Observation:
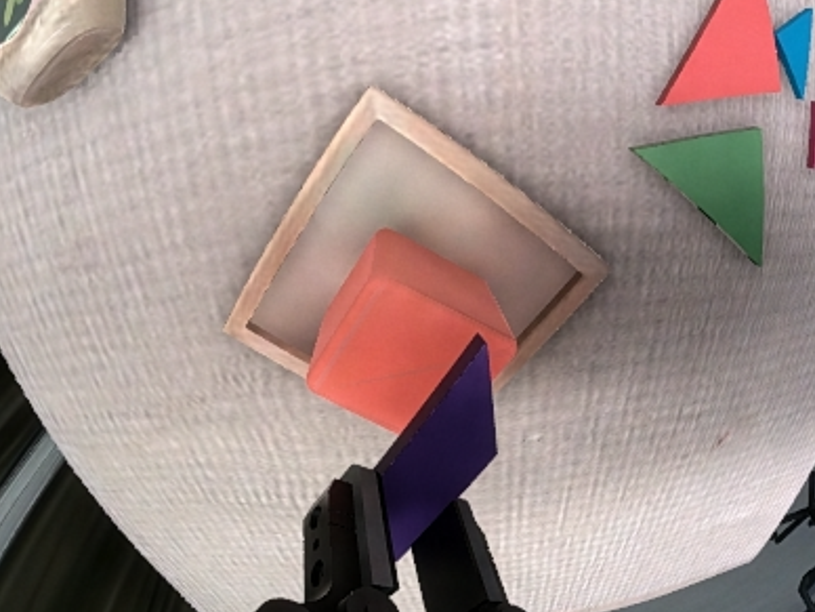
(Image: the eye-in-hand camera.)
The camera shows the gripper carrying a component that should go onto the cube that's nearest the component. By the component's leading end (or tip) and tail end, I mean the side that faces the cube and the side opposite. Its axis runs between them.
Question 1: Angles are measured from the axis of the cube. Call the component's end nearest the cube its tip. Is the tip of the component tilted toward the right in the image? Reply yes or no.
no
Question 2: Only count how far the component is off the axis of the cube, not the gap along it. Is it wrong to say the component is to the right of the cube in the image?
No
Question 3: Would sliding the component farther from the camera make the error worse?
Yes
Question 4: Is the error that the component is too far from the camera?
Yes
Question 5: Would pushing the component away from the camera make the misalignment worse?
Yes
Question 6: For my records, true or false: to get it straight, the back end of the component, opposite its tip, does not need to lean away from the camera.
False
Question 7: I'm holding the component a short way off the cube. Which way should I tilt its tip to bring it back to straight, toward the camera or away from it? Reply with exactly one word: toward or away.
toward
